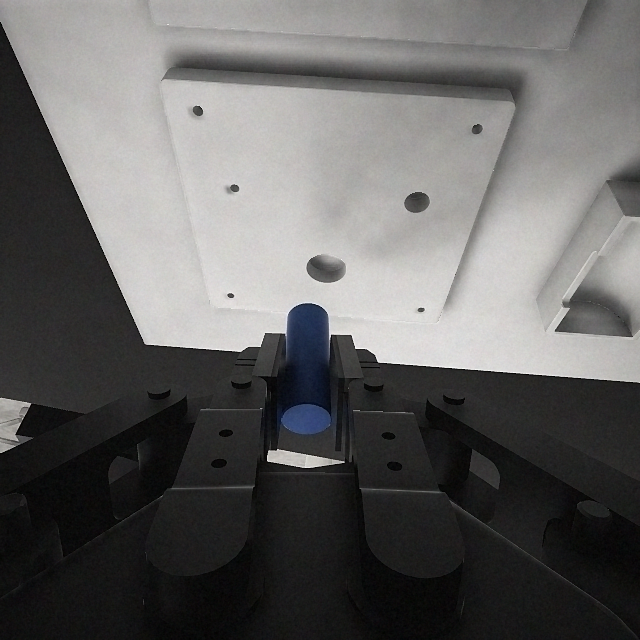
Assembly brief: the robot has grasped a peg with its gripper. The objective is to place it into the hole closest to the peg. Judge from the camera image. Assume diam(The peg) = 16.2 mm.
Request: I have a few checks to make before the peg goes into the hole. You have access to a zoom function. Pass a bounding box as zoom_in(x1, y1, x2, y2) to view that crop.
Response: zoom_in(130, 200, 410, 480)
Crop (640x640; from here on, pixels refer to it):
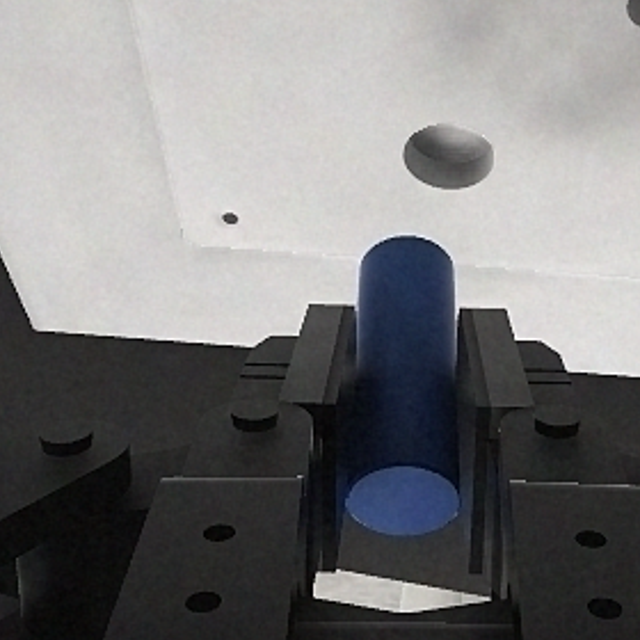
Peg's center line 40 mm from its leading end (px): (404, 451)

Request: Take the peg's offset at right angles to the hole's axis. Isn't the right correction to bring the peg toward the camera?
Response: No

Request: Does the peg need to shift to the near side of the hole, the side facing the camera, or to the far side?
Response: far

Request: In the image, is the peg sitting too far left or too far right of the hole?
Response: Left

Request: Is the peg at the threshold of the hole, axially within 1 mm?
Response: No
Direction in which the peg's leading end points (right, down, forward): [-0.01, -0.65, 0.76]

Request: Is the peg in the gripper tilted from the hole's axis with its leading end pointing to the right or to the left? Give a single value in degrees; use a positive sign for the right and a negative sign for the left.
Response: -4

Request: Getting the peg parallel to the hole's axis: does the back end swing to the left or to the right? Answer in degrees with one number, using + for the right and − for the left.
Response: -4
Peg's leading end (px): (406, 270)
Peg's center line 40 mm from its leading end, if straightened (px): (383, 480)

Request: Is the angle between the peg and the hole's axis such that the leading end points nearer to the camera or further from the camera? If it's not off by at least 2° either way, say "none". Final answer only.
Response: Further

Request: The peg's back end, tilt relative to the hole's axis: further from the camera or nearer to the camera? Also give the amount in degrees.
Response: Nearer, 11°
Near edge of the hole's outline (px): (452, 124)
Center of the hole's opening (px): (448, 158)
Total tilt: 12°
